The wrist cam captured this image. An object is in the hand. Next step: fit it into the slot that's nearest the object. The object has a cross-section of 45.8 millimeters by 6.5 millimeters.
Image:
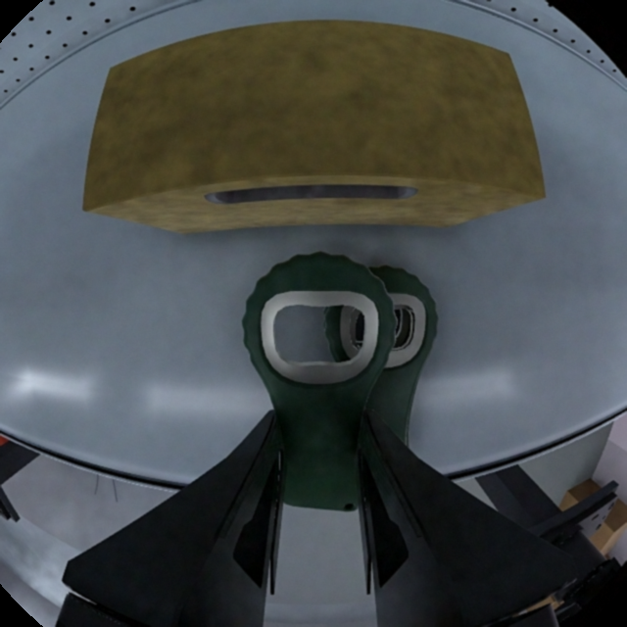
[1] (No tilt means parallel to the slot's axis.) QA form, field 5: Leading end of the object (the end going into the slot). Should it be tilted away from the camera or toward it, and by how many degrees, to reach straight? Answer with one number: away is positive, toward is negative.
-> 8°

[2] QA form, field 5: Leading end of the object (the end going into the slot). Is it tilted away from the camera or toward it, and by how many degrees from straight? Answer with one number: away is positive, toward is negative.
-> -8°

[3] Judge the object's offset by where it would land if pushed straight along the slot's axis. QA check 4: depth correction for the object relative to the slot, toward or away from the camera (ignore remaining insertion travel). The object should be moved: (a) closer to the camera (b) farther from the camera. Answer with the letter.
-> a

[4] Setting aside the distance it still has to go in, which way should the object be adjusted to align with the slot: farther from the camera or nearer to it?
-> Nearer

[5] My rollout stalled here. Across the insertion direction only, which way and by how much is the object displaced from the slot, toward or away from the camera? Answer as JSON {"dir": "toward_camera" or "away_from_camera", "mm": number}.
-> {"dir": "away_from_camera", "mm": 3}

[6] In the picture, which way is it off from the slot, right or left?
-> right

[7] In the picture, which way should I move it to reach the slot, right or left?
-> left

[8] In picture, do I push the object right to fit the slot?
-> No
